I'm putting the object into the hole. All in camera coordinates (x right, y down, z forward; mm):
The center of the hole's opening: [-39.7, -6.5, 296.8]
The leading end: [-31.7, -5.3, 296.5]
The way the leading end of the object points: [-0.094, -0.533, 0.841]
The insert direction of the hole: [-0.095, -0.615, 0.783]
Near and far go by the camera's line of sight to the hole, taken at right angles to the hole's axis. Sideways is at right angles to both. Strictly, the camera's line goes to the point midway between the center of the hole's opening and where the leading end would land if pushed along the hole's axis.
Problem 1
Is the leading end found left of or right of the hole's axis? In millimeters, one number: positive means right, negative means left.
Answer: 7.9
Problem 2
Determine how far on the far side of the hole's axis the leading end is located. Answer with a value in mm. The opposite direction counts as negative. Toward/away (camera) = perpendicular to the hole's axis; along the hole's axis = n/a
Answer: 0.2
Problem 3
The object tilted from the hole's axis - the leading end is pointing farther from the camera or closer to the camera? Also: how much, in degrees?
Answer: farther, 6°
